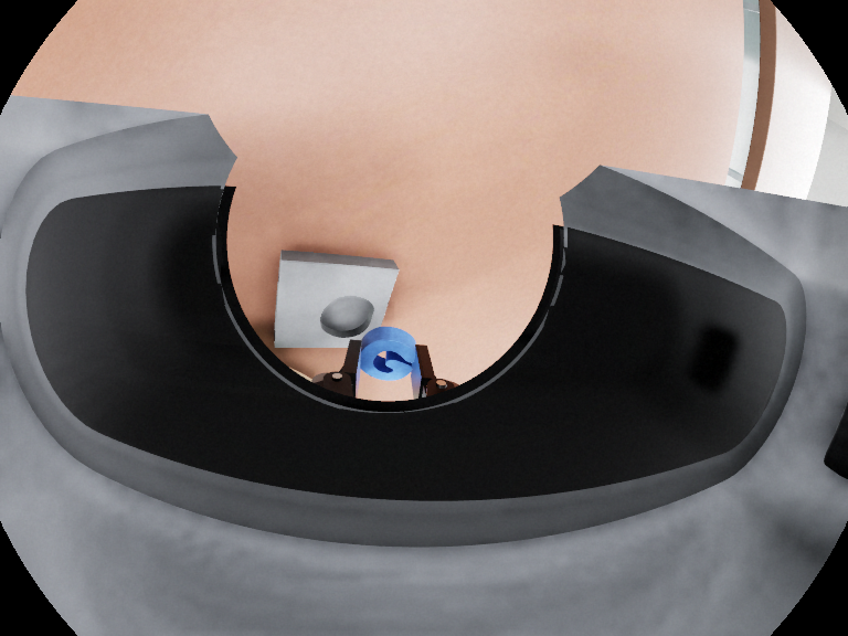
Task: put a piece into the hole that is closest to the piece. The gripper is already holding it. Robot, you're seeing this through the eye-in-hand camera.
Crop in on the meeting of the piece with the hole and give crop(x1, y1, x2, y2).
crop(280, 230, 480, 430)
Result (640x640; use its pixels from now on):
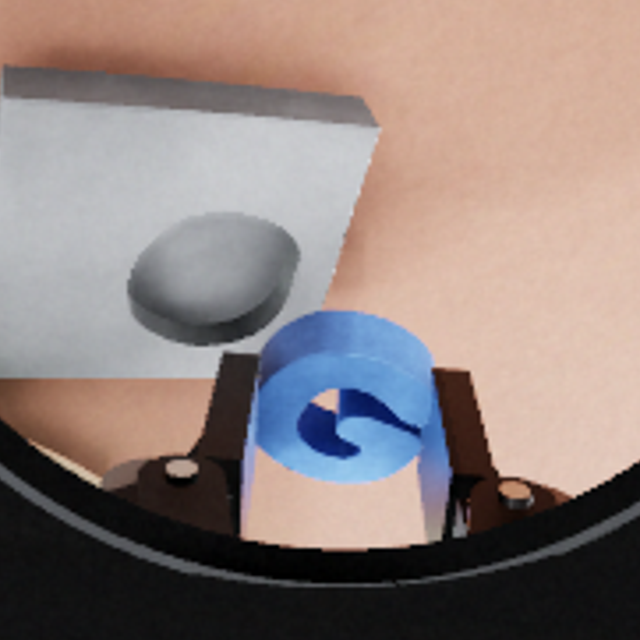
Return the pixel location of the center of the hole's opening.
[214, 280]
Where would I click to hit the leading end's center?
[343, 374]
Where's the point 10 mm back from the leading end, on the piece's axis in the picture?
[342, 413]
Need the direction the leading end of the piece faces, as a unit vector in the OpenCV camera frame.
[-0.07, -0.60, 0.79]
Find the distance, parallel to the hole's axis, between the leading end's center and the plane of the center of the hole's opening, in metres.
0.0347 m
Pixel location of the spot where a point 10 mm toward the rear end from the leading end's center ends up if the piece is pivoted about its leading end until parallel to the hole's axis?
[360, 413]
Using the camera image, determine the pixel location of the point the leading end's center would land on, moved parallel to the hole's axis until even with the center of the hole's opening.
[295, 256]
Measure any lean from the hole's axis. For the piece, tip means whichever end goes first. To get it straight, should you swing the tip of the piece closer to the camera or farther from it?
closer
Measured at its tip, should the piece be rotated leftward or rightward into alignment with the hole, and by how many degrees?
Leftward, 17°
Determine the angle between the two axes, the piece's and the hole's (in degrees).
18 deg
